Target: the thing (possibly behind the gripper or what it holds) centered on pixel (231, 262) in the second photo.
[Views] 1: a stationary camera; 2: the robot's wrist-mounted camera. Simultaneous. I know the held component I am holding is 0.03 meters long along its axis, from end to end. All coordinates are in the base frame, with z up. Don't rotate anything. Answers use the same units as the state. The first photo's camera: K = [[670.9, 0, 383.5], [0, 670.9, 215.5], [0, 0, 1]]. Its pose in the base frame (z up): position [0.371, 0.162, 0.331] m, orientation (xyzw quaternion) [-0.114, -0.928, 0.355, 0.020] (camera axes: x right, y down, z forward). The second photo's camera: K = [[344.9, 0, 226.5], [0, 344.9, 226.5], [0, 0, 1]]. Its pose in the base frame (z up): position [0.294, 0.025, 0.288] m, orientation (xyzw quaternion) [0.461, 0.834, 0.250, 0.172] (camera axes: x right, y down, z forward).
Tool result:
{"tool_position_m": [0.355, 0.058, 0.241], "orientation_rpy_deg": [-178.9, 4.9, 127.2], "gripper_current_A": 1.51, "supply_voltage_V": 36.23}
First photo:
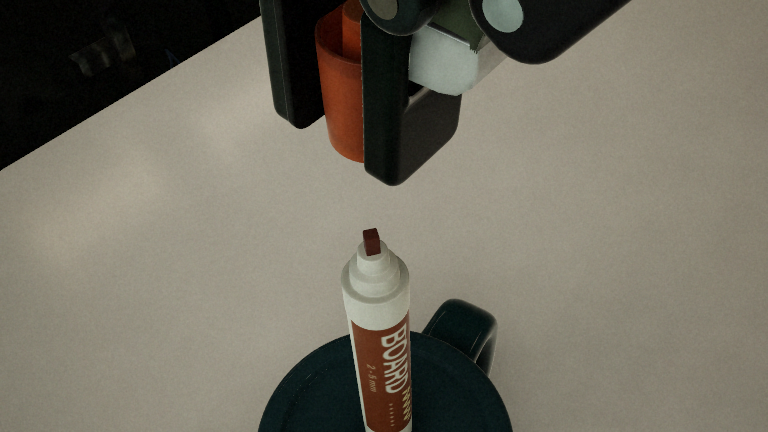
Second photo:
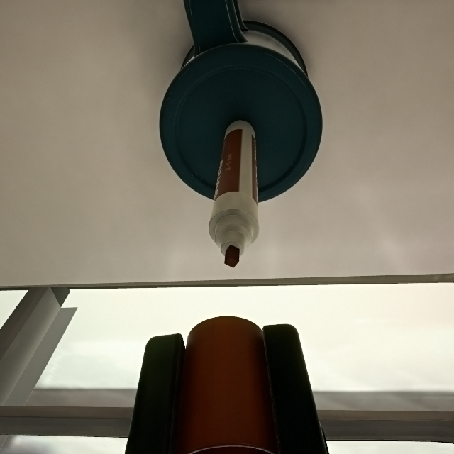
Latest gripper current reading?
1.51 A
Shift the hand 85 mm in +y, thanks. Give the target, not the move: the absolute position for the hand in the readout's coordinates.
[0.355, 0.143, 0.241]
